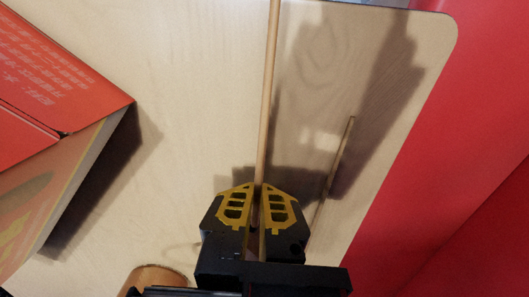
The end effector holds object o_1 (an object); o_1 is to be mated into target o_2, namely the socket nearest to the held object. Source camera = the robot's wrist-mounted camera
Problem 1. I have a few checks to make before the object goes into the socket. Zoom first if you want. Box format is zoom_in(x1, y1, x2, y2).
zoom_in(220, 170, 320, 270)
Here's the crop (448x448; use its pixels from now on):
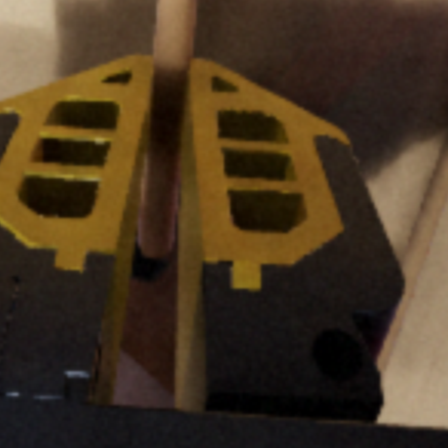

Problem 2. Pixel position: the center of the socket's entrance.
(143, 260)

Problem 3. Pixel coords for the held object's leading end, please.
(155, 244)

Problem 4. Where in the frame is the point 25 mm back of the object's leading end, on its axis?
(162, 163)

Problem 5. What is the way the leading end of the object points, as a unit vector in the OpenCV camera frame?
[-0.09, 0.85, 0.52]

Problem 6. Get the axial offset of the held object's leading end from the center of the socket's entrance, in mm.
10

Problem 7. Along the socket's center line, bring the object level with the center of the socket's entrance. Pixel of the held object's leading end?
(151, 273)

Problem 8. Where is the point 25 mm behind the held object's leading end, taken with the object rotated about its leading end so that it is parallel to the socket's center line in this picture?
(164, 163)

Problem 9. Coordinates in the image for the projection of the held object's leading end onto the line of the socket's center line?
(147, 231)

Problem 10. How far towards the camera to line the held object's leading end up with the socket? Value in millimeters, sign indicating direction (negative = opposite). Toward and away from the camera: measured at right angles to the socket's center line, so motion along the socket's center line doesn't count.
-3

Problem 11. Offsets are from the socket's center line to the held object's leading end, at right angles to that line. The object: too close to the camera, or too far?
Too close

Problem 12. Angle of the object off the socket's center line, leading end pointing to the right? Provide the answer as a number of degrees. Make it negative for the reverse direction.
+1

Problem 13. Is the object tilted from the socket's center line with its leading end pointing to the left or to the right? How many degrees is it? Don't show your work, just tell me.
1° right

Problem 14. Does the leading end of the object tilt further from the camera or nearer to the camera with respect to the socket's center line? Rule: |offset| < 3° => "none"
none
